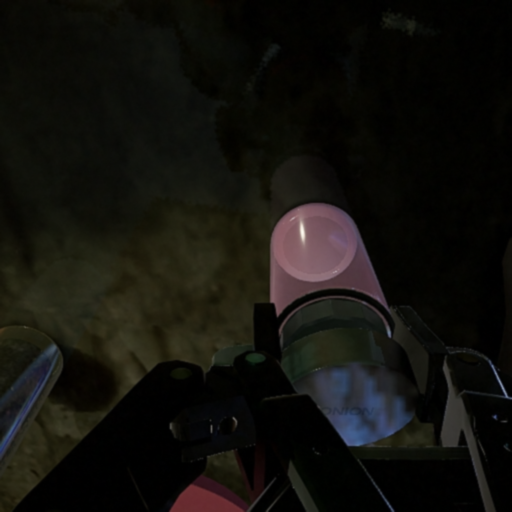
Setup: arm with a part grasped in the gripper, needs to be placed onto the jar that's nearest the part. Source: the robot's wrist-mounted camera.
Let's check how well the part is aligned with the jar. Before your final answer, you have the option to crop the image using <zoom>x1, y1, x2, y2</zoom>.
<zoom>200, 262, 450, 512</zoom>
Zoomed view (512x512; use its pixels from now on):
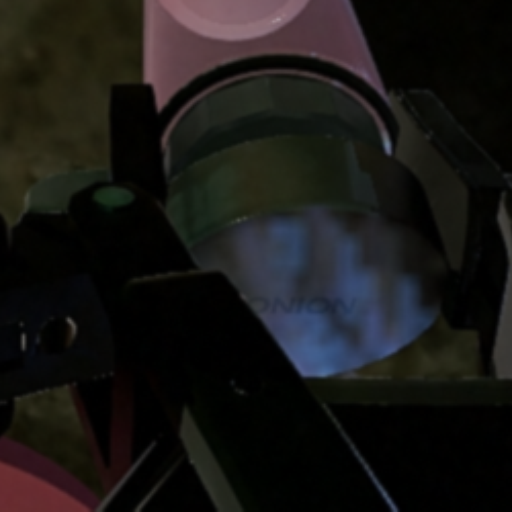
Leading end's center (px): (284, 230)
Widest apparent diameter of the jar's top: 238 px
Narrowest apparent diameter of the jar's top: 183 px
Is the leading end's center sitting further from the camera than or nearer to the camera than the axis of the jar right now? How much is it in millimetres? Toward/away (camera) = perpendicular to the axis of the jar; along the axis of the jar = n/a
0 mm
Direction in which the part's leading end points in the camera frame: [-0.02, -0.63, 0.78]
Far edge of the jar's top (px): (296, 292)
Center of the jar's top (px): (280, 206)
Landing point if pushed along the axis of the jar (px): (280, 207)
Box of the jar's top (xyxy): [161, 108, 398, 293]
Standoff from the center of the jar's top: 5 mm
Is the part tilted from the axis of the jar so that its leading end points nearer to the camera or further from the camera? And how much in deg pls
Nearer, 12 deg
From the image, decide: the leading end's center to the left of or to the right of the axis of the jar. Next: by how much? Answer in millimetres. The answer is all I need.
0 mm
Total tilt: 12 deg
